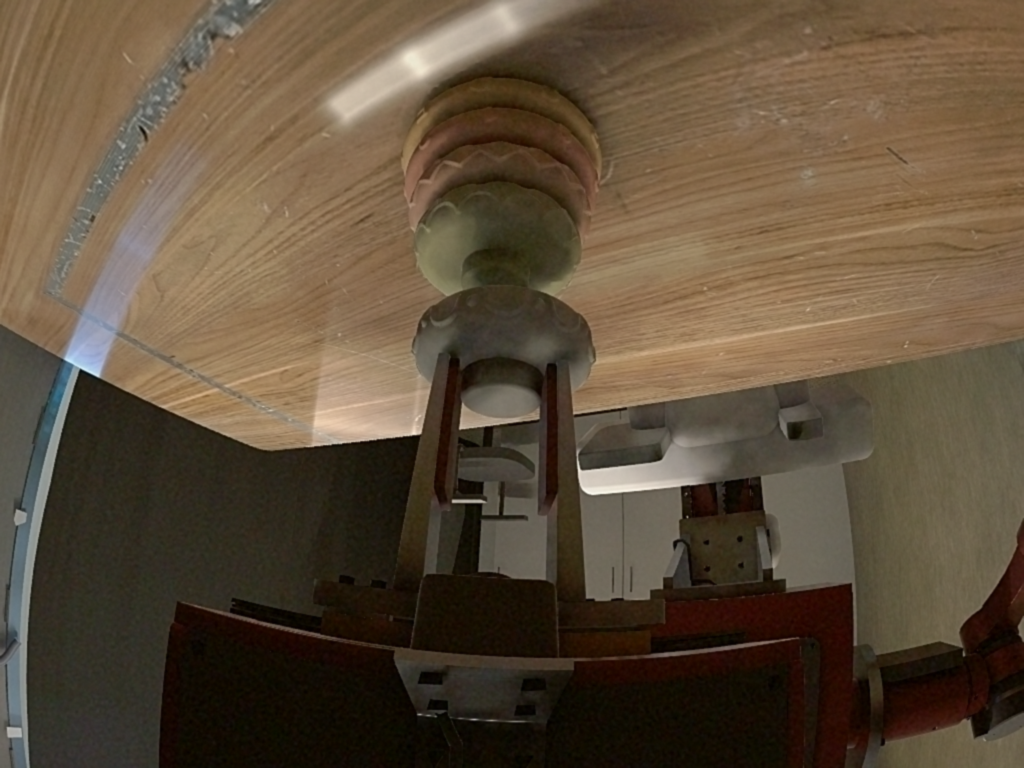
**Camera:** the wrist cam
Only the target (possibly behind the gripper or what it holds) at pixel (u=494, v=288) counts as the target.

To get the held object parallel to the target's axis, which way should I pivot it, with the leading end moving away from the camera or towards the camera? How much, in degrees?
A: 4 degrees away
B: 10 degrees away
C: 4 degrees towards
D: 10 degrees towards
C
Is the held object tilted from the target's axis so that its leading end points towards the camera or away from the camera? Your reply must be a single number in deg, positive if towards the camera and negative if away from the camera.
-4
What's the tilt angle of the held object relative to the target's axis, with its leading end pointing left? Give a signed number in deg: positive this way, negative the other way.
0
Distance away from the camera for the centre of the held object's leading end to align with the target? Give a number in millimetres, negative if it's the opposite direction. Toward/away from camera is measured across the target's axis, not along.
5
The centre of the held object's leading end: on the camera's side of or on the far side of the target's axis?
camera's side
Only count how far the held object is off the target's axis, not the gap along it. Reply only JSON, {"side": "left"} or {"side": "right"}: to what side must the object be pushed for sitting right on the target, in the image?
{"side": "left"}
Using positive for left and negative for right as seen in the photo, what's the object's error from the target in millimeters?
-5 mm
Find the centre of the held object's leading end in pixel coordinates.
(504, 333)
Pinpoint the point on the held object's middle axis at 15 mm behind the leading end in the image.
(502, 371)
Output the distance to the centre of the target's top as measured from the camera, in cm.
17.8 cm
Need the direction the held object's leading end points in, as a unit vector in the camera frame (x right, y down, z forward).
[0.04, -0.88, 0.48]
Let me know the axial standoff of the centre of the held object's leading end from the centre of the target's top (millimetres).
23
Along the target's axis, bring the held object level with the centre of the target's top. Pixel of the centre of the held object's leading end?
(508, 281)
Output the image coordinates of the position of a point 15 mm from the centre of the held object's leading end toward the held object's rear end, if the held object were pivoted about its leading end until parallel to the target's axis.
(502, 372)
